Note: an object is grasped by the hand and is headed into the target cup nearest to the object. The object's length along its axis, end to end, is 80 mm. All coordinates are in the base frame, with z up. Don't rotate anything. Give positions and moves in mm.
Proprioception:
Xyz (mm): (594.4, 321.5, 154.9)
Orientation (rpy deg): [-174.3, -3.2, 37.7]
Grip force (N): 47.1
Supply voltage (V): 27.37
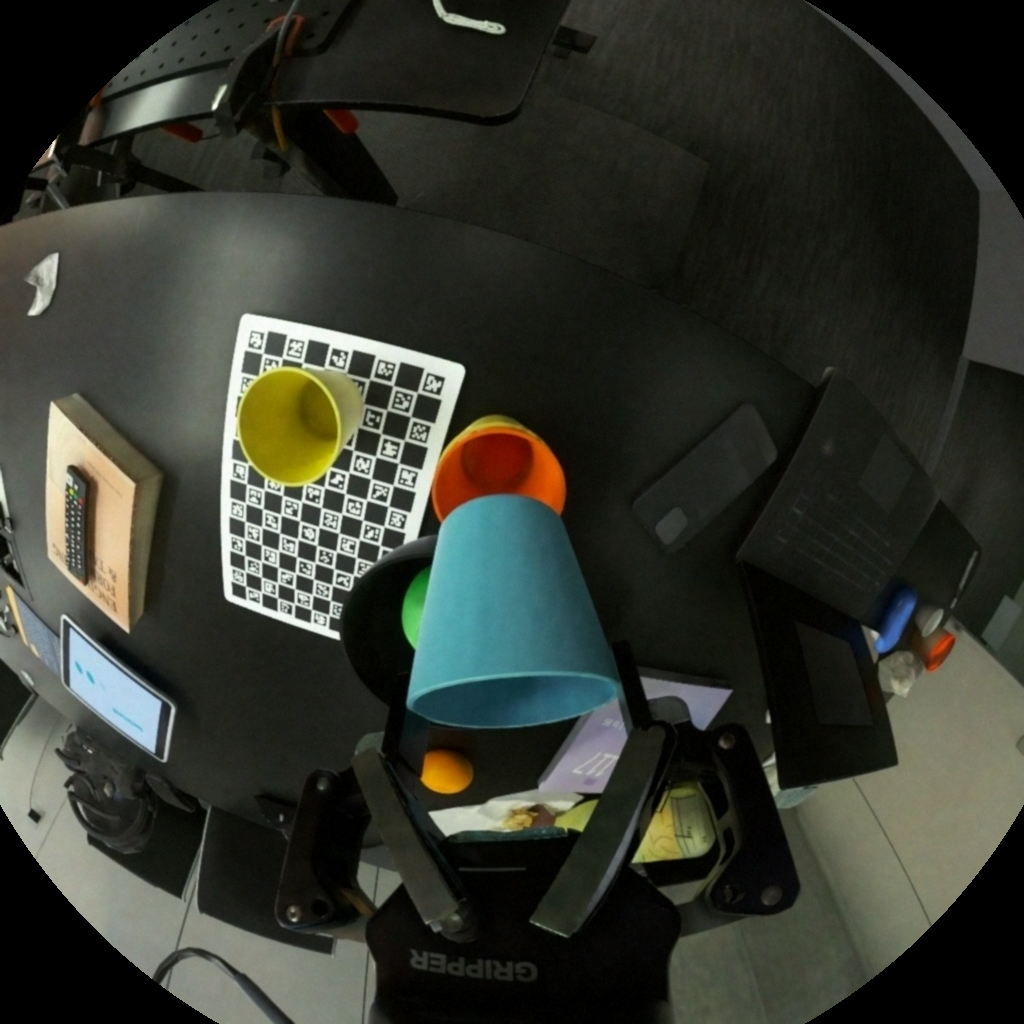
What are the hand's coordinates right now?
(594.4, 321.5, 154.9)

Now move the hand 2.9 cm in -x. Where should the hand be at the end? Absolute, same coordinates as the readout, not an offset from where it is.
(565.4, 321.5, 154.9)
